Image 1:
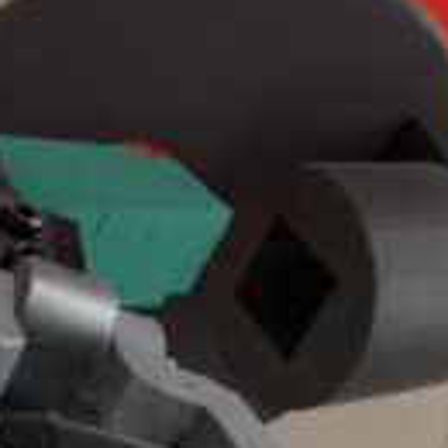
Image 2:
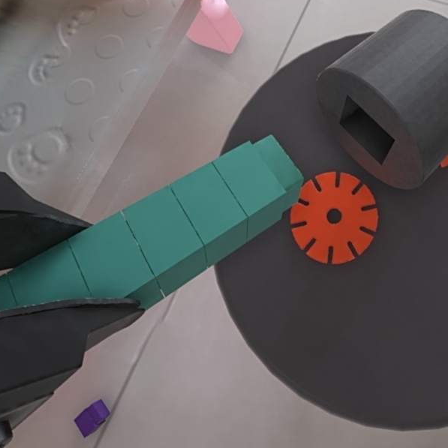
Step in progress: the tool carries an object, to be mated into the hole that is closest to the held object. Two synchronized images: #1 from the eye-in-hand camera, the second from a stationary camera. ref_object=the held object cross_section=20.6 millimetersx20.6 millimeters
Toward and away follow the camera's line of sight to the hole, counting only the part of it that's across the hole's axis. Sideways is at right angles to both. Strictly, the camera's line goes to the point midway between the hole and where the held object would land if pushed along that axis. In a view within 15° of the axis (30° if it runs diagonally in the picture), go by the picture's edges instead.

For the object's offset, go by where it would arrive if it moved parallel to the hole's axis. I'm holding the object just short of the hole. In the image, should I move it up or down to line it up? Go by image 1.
down
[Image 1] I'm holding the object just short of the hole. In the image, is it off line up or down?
up
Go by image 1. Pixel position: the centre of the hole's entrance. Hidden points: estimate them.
(283, 288)
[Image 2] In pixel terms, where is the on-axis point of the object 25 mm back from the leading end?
(215, 211)
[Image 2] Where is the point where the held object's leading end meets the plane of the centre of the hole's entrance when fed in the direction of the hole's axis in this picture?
(341, 122)
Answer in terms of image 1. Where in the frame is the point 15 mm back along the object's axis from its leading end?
(124, 224)
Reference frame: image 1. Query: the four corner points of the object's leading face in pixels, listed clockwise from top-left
(173, 157), (235, 213), (187, 295), (130, 237)
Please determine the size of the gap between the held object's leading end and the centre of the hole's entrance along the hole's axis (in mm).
26.0 mm
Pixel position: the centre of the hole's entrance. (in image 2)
(364, 131)
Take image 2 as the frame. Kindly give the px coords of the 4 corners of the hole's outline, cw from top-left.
(347, 94), (395, 140), (381, 165), (339, 123)
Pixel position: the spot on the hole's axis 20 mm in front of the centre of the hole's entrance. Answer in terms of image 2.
(321, 169)
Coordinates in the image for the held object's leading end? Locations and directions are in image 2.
(285, 168)
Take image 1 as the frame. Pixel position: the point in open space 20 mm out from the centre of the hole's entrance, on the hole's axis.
(206, 293)
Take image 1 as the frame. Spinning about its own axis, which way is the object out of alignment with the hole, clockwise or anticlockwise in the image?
It's out anticlockwise.
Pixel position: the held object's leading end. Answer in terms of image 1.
(181, 225)
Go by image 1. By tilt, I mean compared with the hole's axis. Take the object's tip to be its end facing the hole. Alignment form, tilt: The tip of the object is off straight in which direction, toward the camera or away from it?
The tip is off straight by 9.2° away from the camera.
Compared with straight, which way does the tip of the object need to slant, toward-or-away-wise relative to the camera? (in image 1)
Toward the camera
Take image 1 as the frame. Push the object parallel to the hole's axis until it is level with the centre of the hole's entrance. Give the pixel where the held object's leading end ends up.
(282, 222)
